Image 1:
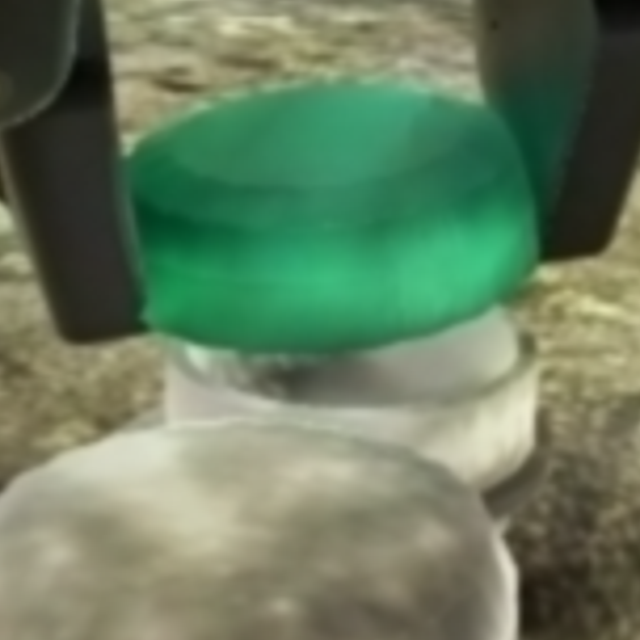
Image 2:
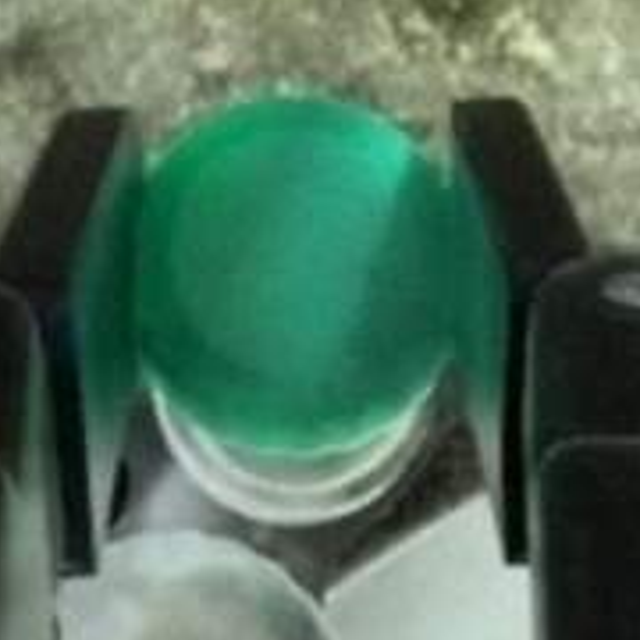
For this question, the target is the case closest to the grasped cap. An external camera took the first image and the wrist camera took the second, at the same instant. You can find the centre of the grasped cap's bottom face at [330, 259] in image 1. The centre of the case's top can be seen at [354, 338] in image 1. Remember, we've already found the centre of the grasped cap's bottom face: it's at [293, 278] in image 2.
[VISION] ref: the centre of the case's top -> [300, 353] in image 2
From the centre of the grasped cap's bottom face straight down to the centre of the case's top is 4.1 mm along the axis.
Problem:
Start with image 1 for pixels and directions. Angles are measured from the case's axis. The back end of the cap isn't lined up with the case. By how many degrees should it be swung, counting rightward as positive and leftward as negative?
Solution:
+5°
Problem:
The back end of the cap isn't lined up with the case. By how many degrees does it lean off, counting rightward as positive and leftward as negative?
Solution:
-5°
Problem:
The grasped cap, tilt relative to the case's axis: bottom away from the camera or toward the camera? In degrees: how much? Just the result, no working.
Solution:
4 degrees away
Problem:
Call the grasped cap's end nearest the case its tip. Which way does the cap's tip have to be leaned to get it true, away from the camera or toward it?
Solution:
Toward
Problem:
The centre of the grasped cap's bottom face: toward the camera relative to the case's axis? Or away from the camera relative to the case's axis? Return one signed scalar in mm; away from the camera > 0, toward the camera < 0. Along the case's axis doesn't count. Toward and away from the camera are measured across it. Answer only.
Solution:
5.5
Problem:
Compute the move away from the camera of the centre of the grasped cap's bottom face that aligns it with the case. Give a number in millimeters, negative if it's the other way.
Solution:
-5.5
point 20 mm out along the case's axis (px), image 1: [357, 71]
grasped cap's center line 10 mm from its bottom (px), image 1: [319, 135]
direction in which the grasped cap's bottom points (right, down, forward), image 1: [0.03, 0.92, 0.38]
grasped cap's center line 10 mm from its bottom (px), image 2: [294, 247]
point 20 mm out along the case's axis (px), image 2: [326, 283]
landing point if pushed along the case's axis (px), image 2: [289, 292]
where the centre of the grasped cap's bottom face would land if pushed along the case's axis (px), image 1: [329, 310]
